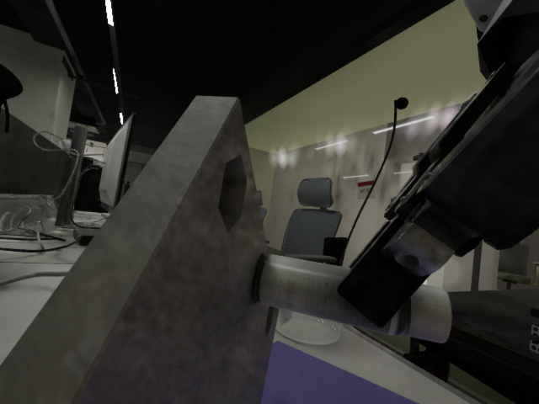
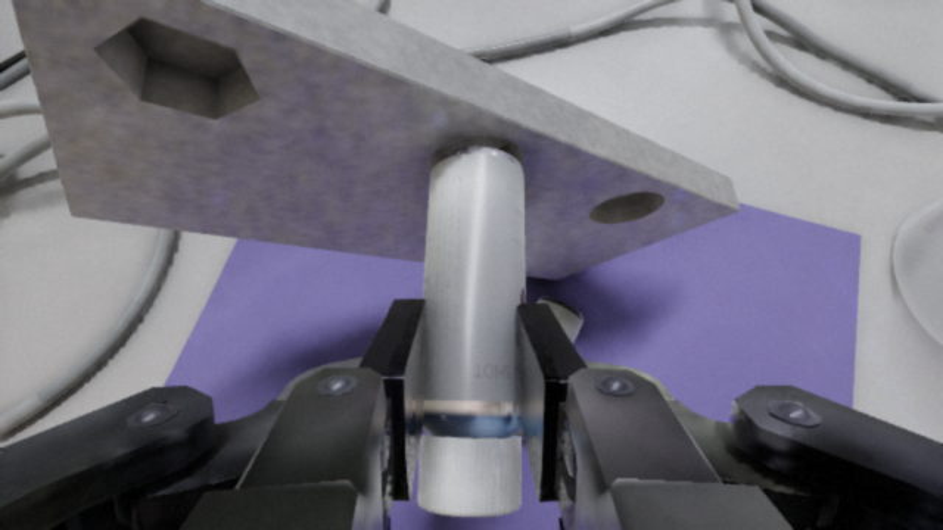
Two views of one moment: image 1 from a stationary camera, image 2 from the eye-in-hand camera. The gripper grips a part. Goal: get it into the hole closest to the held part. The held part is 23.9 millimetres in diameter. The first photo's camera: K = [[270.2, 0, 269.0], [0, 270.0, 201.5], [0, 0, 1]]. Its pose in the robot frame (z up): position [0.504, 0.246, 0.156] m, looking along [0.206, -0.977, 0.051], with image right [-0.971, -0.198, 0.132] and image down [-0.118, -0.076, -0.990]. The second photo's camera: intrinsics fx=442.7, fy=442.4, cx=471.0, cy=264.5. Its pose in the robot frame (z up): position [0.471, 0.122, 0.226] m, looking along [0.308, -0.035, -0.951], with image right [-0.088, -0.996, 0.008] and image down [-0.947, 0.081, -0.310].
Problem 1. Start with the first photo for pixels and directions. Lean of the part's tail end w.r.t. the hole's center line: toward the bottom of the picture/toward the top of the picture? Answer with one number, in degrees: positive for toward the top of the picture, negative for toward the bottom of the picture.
-1
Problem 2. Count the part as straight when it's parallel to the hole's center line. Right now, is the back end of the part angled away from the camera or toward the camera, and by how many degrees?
Toward the camera, 6 degrees
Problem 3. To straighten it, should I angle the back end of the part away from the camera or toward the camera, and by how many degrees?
Away from the camera, 6 degrees
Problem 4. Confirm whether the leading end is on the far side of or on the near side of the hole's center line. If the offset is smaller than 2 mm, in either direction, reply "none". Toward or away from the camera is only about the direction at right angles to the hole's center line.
none
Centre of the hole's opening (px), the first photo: (258, 278)
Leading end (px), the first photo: (262, 277)
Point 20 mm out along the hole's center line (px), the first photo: (299, 285)
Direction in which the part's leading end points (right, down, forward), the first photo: [-0.94, -0.11, 0.32]
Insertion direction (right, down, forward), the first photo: [-0.97, -0.12, 0.21]
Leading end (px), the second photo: (477, 168)
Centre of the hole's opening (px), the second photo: (475, 163)
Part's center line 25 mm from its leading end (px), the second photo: (474, 260)
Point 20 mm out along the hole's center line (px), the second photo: (483, 234)
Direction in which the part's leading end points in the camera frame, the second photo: [0.03, -0.95, 0.31]
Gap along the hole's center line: 1.8 mm
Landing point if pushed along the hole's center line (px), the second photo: (476, 162)
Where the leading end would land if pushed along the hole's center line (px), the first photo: (259, 276)
